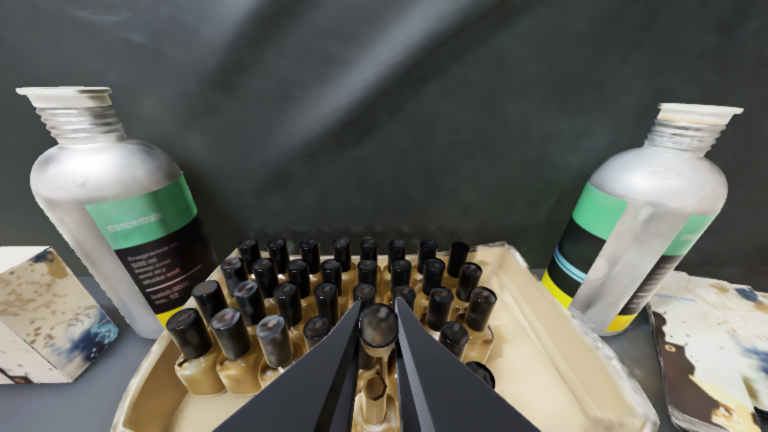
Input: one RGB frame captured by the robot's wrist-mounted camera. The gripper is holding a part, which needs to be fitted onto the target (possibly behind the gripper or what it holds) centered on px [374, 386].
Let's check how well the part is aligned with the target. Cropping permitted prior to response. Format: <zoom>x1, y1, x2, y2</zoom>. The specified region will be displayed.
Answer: <zoom>290, 230, 480, 420</zoom>
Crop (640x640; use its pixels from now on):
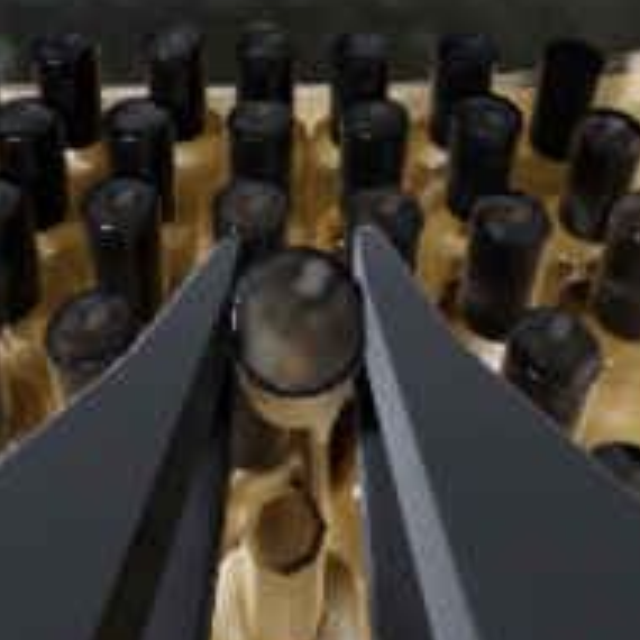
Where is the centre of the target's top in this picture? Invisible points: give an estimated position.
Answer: (284, 528)
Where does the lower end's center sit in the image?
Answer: (297, 363)
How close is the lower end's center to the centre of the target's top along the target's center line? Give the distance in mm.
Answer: 22.6 mm
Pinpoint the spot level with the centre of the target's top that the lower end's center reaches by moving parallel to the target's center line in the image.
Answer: (295, 456)
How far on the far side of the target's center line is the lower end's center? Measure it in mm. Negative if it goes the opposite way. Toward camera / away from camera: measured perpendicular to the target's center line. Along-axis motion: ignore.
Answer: 9.9
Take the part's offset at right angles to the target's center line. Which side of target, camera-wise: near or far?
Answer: Far.
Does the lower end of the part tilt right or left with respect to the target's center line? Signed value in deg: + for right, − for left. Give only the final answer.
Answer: 0
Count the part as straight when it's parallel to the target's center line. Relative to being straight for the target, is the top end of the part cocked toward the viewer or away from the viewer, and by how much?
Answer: Toward the viewer, 25°
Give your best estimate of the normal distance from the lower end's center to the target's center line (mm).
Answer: 10.0
